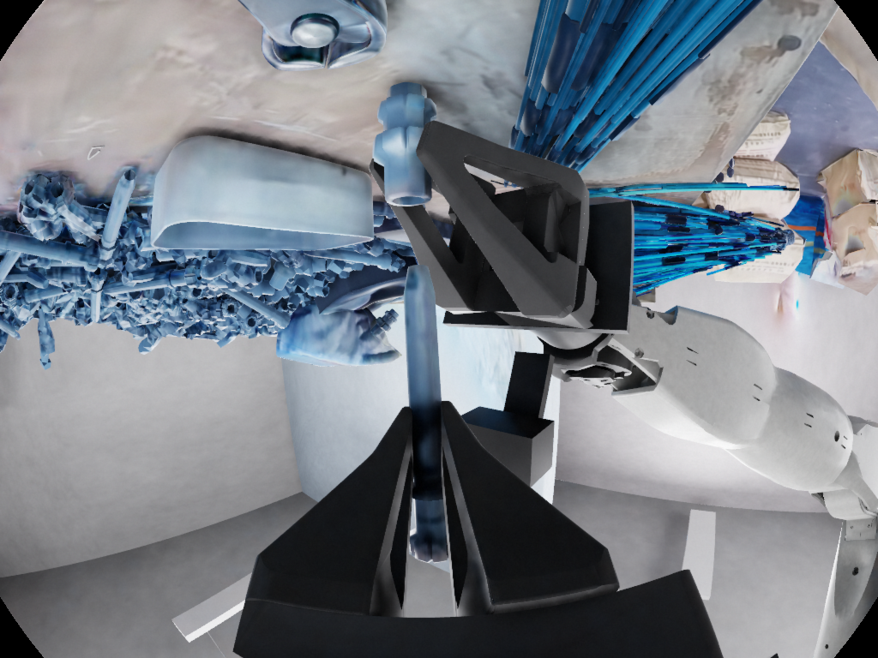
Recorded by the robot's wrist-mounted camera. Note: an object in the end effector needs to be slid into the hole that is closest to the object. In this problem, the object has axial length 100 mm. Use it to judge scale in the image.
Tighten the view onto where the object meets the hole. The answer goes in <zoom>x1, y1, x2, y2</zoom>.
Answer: <zoom>280, 170, 550, 440</zoom>
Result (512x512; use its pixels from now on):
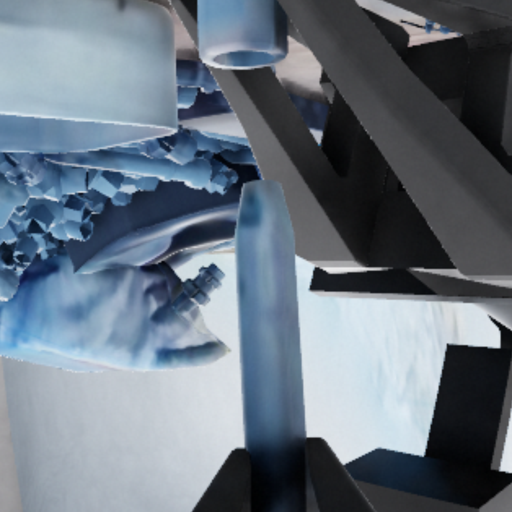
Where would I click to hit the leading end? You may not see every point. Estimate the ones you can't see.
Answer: (261, 185)
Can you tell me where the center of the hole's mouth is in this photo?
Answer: (243, 58)
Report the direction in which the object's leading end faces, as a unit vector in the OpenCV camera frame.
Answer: [-0.06, -0.99, 0.09]
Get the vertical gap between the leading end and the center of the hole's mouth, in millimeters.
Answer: 22 mm
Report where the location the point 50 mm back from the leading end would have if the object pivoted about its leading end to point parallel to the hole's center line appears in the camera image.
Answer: (275, 457)
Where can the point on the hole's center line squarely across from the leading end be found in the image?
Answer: (248, 182)
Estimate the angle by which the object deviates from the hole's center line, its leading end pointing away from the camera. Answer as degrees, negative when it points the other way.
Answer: +11
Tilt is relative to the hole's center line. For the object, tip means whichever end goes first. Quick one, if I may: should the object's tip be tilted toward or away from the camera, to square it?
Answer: Toward
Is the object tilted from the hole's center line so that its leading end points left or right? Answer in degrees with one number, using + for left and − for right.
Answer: 0
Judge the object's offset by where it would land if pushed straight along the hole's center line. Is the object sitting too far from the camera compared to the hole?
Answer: Yes
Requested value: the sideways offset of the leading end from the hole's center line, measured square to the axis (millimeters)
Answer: 6 mm
